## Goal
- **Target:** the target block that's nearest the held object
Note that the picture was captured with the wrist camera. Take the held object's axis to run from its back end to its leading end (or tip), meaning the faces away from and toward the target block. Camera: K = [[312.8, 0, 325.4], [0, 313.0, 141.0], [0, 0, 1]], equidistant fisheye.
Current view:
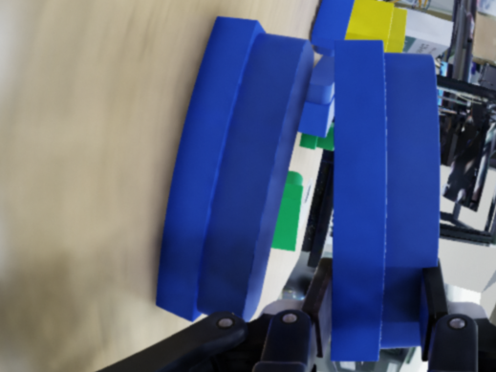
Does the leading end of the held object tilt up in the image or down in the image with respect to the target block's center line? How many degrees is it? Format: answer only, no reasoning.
Down, 13 deg
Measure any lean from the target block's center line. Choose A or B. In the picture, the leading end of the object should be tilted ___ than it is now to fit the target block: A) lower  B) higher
B
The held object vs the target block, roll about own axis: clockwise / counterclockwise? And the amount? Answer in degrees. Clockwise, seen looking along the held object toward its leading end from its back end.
Clockwise, 2 deg
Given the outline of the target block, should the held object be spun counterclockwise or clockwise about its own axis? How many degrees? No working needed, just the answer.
Counterclockwise, 2 deg
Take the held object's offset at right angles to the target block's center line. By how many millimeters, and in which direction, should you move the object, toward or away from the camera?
3.1 mm toward the camera
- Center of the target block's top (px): x=277, y=190
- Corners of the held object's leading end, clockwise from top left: x=334, y=38, x=336, y=66, x=333, y=328, x=330, y=362
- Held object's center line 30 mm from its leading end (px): x=408, y=203
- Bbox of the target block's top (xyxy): [242, 40, 313, 325]
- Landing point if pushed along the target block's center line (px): x=278, y=190
